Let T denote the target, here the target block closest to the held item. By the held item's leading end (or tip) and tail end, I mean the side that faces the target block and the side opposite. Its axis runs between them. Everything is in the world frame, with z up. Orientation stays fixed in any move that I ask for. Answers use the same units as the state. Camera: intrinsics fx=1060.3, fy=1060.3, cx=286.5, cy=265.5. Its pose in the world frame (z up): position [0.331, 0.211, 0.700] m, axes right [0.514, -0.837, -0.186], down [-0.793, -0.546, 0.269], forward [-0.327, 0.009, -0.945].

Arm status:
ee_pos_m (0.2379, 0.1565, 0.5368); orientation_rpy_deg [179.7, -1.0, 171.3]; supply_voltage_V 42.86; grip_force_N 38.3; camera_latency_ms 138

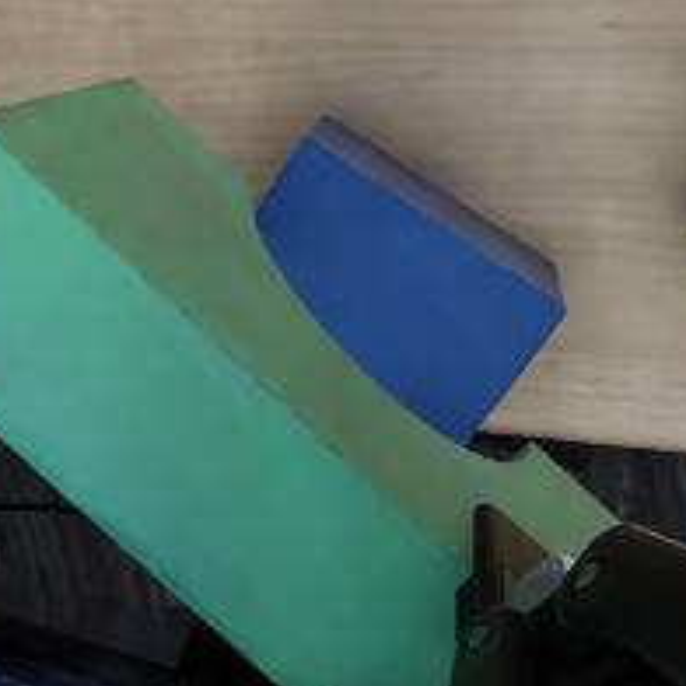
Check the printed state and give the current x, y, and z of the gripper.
(0.2379, 0.1565, 0.5368)
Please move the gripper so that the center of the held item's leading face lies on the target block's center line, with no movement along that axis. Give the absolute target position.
(0.2341, 0.1548, 0.5368)
